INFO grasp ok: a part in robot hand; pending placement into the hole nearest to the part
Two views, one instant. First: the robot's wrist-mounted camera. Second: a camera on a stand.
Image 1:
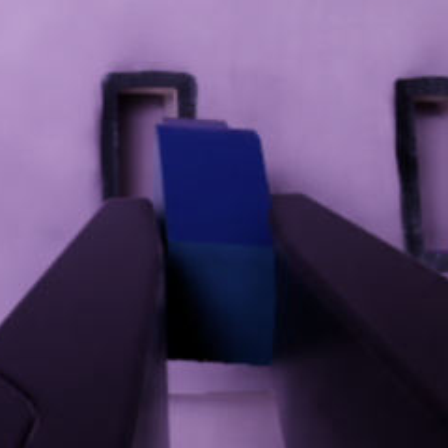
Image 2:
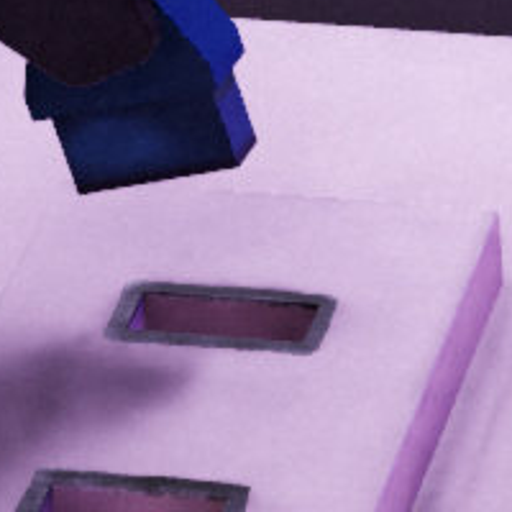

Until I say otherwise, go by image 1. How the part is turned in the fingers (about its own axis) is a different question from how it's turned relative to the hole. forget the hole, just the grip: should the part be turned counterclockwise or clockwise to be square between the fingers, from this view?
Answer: counterclockwise
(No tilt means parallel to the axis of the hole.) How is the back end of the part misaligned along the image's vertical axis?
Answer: Tilted down
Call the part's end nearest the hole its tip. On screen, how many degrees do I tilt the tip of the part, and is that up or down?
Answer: 16°, down
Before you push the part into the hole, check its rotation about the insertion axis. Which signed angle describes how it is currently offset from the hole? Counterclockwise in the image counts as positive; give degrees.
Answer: -3°
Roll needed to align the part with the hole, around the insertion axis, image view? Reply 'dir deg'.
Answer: ccw 3
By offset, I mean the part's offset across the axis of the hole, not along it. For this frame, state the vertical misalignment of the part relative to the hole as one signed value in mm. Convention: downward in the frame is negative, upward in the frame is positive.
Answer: -4.2 mm
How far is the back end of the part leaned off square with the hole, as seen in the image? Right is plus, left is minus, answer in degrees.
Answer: -6°
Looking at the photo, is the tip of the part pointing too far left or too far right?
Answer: It's pointing too far right.
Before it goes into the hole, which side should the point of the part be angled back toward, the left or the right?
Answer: It should be angled back toward the left.
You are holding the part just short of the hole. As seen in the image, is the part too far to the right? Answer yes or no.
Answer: Yes
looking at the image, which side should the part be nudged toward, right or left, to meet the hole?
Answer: left
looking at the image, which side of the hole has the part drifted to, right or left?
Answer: right
